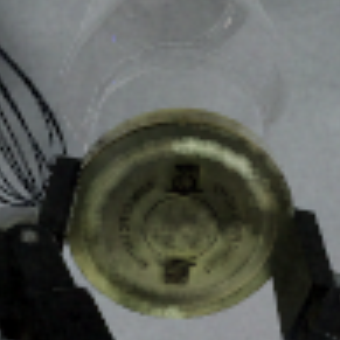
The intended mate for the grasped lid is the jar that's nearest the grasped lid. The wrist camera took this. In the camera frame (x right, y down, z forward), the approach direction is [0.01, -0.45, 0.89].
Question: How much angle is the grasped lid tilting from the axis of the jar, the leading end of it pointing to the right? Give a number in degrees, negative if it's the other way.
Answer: -1
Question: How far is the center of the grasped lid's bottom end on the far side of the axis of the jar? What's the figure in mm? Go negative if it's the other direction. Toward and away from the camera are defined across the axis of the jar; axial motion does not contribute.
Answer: 8.5
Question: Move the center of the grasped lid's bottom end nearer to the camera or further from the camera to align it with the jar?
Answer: nearer
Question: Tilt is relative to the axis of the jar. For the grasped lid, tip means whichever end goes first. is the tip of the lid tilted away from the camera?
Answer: yes
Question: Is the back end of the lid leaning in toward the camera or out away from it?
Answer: toward
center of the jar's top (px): (177, 148)
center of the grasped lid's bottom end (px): (178, 210)
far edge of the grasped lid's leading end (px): (181, 299)
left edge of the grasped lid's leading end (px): (68, 213)
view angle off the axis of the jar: 31 deg
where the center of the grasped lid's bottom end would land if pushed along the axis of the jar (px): (177, 171)
